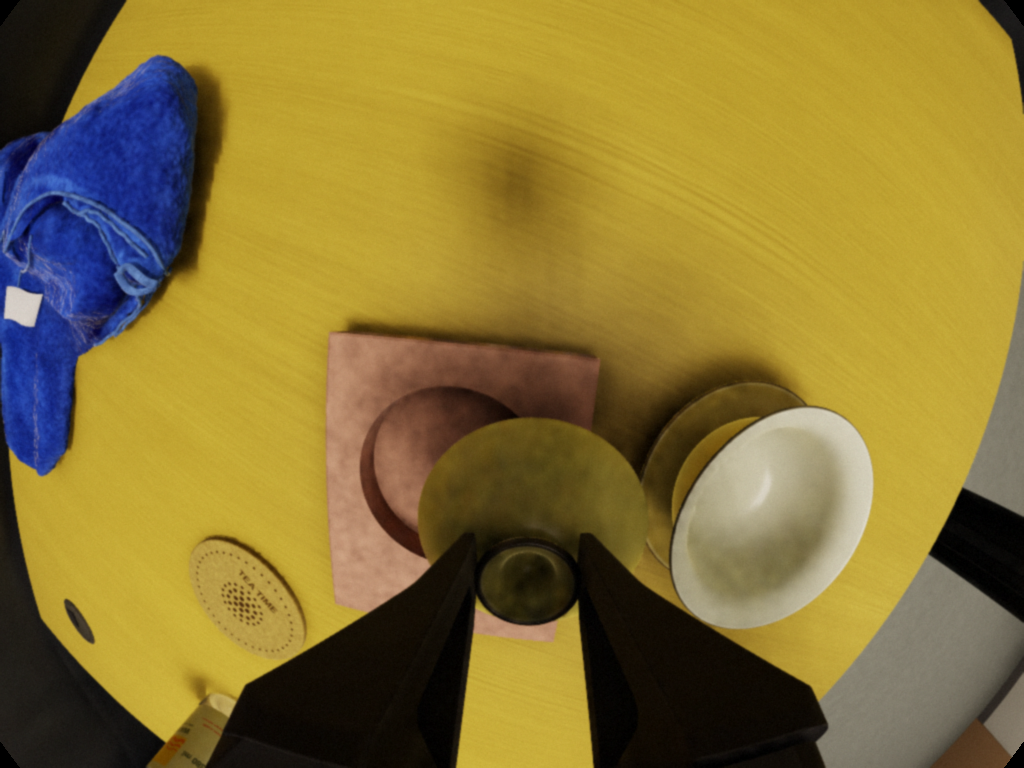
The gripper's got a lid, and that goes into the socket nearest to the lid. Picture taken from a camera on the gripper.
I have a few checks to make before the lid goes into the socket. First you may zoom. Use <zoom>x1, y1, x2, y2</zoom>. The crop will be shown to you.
<zoom>260, 130, 830, 700</zoom>
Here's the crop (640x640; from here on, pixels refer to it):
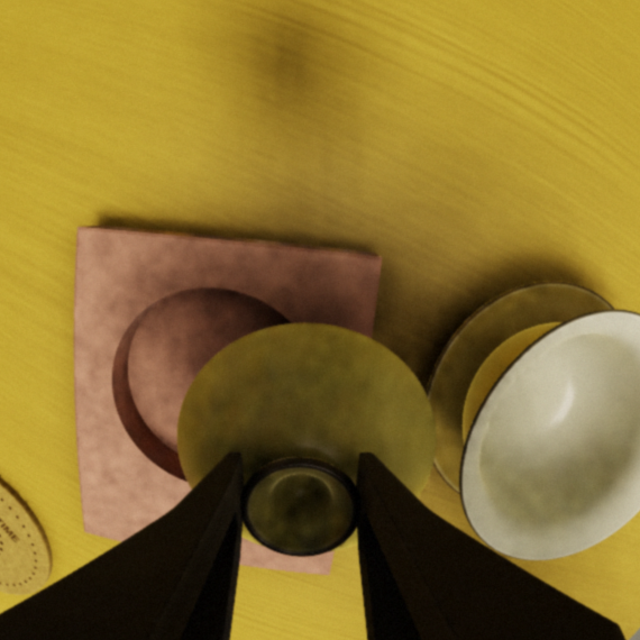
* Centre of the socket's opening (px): (212, 395)
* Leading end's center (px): (305, 449)
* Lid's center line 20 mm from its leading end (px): (302, 484)
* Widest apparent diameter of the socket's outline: 215 px
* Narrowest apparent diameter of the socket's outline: 194 px
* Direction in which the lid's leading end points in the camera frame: [0.08, -0.13, 0.99]
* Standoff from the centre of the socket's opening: 35.0 mm
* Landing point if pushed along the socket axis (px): (308, 404)
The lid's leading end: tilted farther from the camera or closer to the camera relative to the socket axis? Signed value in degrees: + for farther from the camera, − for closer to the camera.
0.1
